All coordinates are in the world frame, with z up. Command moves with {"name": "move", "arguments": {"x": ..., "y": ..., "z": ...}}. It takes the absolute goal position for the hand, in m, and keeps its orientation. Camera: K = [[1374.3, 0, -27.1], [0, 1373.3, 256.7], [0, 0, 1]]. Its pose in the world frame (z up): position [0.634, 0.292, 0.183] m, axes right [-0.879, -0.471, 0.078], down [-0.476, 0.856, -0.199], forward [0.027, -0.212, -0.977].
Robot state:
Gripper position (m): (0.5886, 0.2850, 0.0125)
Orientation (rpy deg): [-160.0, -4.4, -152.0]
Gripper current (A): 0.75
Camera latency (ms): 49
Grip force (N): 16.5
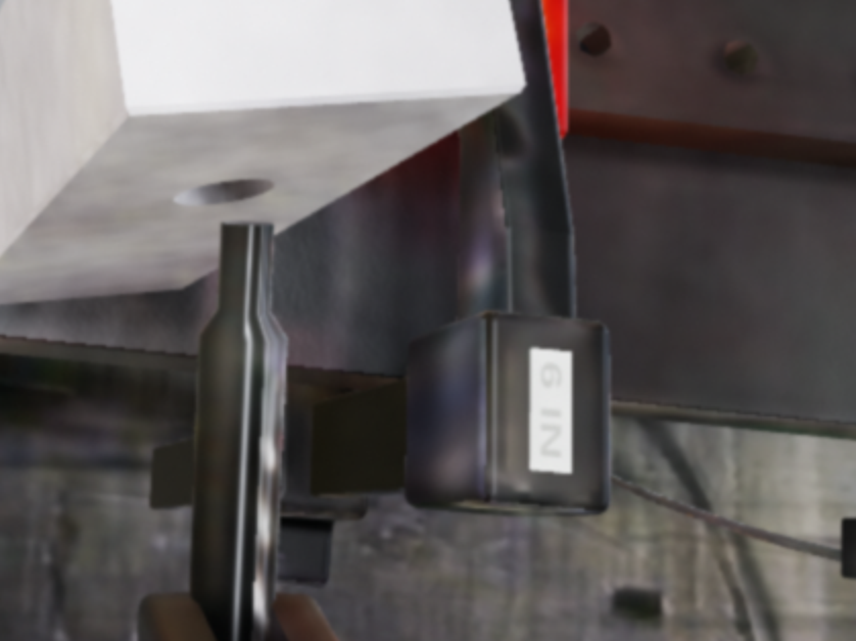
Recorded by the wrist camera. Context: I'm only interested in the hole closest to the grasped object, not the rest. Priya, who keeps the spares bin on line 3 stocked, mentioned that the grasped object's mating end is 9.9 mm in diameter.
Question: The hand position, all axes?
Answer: (0.5886, 0.2850, 0.0125)

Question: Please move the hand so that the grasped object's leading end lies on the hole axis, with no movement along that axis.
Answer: {"name": "move", "arguments": {"x": 0.5901, "y": 0.2861, "z": 0.0116}}

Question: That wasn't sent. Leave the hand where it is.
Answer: {"name": "move", "arguments": {"x": 0.5886, "y": 0.2850, "z": 0.0125}}
